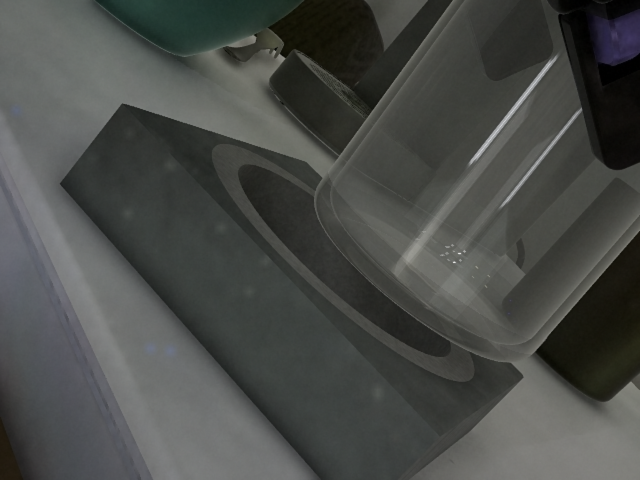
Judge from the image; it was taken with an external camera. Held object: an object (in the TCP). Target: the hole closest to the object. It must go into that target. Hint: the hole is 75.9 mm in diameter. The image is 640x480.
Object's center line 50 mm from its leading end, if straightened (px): [538, 145]
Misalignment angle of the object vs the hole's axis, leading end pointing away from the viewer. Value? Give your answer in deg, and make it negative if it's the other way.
2
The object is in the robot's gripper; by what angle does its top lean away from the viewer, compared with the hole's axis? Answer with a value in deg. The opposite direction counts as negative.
-2
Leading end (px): [413, 281]
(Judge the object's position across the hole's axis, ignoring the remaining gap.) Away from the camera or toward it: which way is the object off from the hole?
away
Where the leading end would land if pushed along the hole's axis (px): [398, 296]
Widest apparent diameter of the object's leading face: 251 px
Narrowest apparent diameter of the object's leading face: 56 px
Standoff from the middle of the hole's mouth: 5.9 mm
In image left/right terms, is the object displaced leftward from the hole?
No
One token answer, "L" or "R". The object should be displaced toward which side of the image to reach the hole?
L
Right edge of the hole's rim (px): [450, 351]
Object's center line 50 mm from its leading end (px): [527, 137]
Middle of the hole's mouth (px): [347, 256]
